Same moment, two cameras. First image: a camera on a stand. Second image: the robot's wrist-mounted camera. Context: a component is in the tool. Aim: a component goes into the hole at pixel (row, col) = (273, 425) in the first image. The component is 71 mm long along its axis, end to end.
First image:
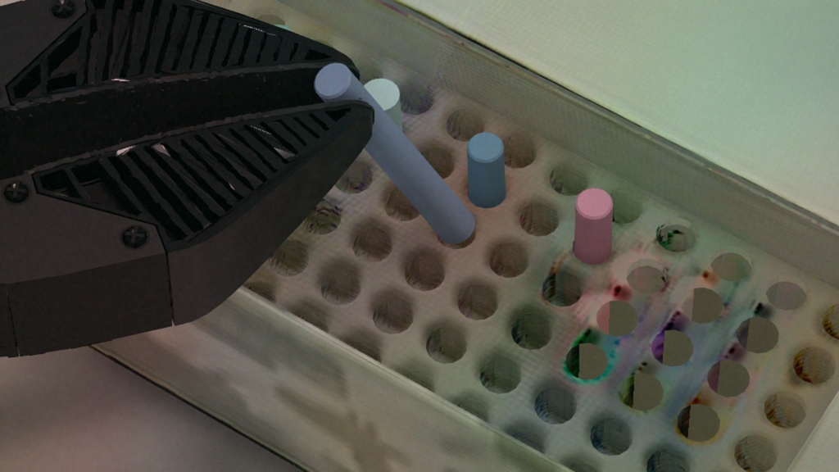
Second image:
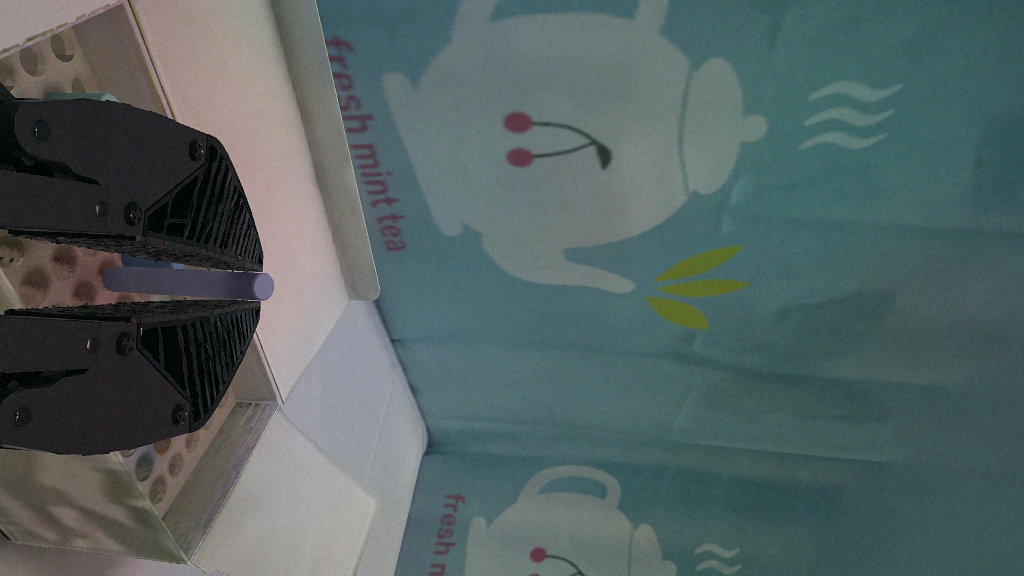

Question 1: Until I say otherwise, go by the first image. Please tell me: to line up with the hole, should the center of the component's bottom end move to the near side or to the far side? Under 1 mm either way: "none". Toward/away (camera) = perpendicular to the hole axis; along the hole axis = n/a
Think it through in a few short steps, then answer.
The first image: leading end at (456, 226), hole at (425, 273)
The second image: leading end at (115, 279), hole at (83, 301)
Let g be the gap along the axis, d the offset away from the first image's camera, and s the offset to the right in the first image
s ≈ 7.5 mm
In the first image it looks 9.8 mm out along the axis: 0.51 g + 0.86 d - 0.01 s = 9.8
In the second image it looks 8.2 mm out along the axis: 0.75 g + 0.14 d + 0.65 s = 8.2
Solving: g = 2.6 mm, d = 10.0 mm
Answer: near side
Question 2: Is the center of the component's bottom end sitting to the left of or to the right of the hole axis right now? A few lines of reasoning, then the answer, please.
Leading end at (456, 226), hole at (425, 273)
Gap along the axis ≈ 2.6 mm
Pushed straight in, it lands at (456, 232)
Its miss has a component of 34.5 px right
Scale that way ≈ 4.61 px/mm
Offset = 34.5 / 4.61 = 7.5 mm
Answer: right
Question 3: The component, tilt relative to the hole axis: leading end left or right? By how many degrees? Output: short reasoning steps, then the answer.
Leading end at (456, 226)
50 mm back along its center line: (370, 125)
If it were straight, that would be at (449, 95)
The difference has a component of 80.4 px left
At about 4.96 px/mm, that's 80.4 / 4.96 = 16.2 mm
Its tail end leans asin(16.2 / 50) = 19° that way, so its leading end points right
Answer: right, 19 deg
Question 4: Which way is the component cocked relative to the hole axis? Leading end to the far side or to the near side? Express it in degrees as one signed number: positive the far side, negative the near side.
5
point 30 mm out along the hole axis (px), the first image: (419, 199)
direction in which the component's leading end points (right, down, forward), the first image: [0.36, 0.40, 0.84]
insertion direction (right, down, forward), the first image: [0.04, 0.52, 0.85]
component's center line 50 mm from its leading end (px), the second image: (215, 284)
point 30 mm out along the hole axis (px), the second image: (169, 306)
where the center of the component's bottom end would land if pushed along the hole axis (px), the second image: (108, 278)
